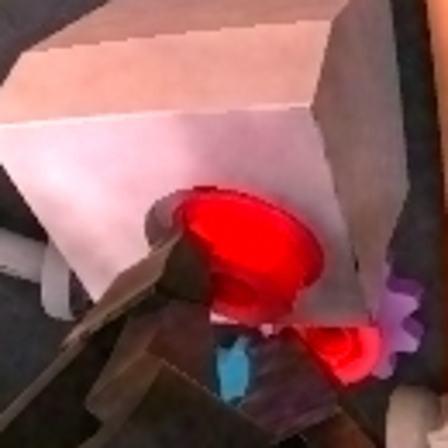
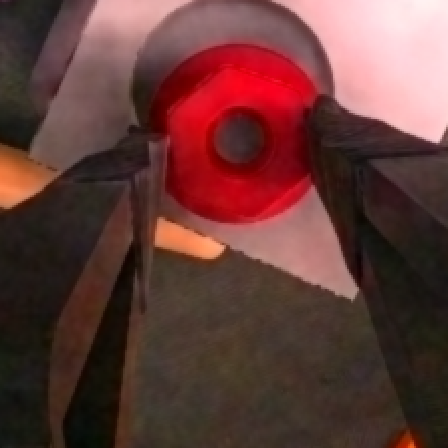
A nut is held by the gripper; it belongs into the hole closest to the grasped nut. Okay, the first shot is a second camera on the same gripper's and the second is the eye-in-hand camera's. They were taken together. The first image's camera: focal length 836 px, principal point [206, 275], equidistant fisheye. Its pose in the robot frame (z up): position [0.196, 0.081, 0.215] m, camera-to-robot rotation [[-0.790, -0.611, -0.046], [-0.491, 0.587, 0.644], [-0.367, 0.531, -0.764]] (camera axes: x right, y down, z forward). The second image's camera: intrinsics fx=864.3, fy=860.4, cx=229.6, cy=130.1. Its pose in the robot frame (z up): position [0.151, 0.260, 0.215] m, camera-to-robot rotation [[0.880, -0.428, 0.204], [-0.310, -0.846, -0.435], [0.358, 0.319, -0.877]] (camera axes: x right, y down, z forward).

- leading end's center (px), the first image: [247, 242]
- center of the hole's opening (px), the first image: [228, 247]
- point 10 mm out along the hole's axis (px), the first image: [218, 283]
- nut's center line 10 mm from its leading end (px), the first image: [233, 280]
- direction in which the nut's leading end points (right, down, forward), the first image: [0.32, -0.82, 0.48]
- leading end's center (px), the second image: [237, 134]
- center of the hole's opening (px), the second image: [232, 96]
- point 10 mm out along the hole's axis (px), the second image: [233, 105]
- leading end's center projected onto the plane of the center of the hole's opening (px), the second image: [237, 132]
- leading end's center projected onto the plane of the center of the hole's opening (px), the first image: [249, 235]

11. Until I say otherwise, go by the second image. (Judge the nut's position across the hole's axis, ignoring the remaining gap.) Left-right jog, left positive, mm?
1 mm

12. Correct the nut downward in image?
No

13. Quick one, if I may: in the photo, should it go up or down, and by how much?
Up, 7 mm

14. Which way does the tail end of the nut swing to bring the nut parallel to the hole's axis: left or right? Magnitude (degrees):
0.1 deg left

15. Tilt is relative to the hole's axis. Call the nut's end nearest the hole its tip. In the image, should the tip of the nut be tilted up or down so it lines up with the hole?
up

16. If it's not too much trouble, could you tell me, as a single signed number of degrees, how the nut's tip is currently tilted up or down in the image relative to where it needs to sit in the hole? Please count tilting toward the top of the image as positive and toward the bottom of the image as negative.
-6.0°
